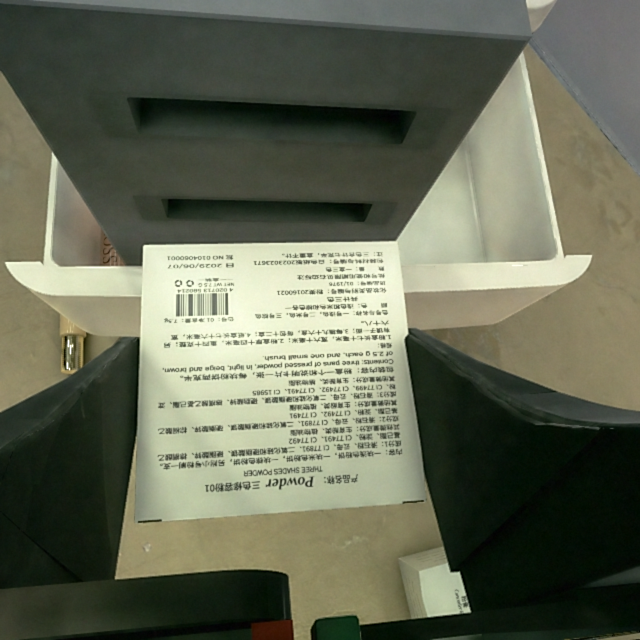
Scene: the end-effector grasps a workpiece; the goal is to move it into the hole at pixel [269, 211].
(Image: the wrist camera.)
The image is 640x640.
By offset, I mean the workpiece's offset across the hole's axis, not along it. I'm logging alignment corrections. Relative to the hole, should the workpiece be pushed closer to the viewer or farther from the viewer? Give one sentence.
It should be pushed farther from the viewer.

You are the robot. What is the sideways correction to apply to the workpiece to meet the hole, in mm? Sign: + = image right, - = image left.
-1 mm

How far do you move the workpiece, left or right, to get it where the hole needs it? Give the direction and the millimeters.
1 mm left

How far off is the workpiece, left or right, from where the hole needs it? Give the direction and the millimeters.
1 mm right

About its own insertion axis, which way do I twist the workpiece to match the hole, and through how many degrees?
Clockwise, through 1.6 degrees.

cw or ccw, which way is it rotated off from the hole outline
ccw
